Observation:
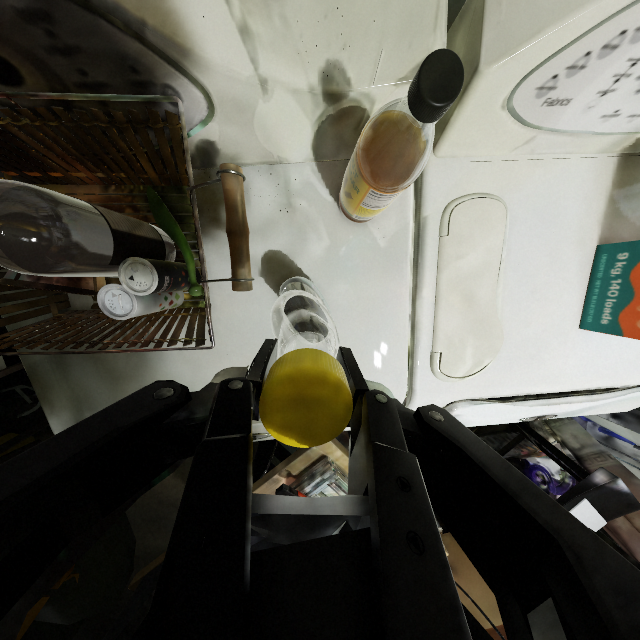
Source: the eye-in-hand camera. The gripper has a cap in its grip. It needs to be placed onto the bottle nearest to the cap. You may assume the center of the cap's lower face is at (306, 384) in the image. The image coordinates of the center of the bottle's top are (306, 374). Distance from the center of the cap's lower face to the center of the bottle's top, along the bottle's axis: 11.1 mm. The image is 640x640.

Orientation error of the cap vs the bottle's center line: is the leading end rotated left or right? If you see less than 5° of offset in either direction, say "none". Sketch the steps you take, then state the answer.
Leading end at (306, 384)
10 mm back along its center line: (306, 399)
If it were straight, that would be at (306, 398)
The difference has a component of 0.1 px right
At about 2.58 px/mm, that's 0.1 / 2.58 = 0.0 mm
Its rear end leans asin(0.0 / 10) = 0° that way
Final answer: none

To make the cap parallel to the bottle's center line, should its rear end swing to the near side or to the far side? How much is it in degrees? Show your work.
If it were straight, the cap would be seen about 30° from end-on
It's seen about 34° from end-on
Its rear end leans 34 - 30 = 4° to the far side, so its leading end points to the near side
Final answer: 4° to the near side
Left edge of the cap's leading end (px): (266, 384)
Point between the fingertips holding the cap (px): (306, 356)
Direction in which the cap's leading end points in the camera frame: [-0.06, -0.26, 0.96]
